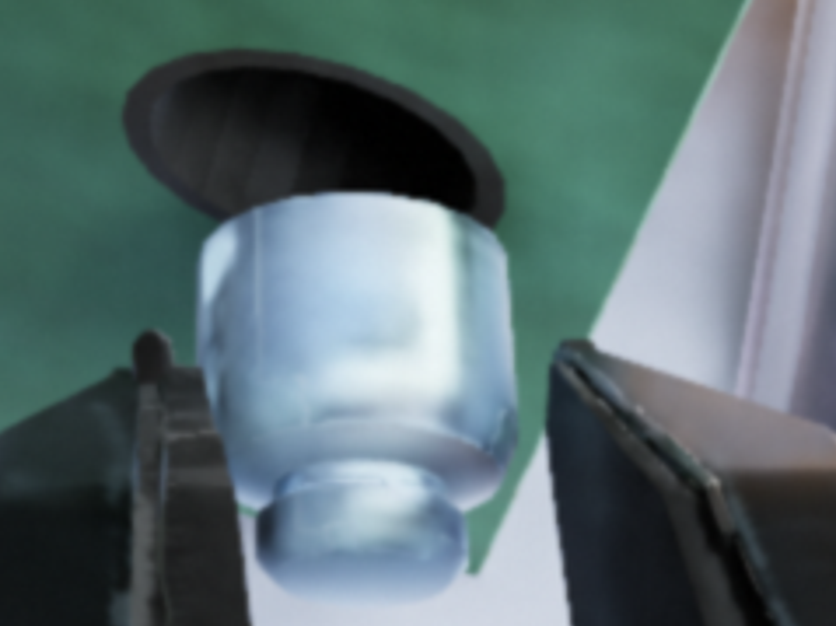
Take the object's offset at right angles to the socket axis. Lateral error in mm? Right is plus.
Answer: 3.7 mm
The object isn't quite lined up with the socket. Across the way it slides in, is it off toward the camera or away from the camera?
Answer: away
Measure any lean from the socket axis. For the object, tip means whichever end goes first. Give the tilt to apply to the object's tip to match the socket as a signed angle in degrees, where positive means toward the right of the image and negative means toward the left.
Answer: +14.3°
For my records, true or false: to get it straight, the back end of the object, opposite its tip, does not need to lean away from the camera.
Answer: False
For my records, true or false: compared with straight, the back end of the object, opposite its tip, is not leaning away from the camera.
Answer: True
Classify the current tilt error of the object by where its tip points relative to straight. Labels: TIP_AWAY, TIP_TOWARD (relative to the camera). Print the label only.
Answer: TIP_AWAY
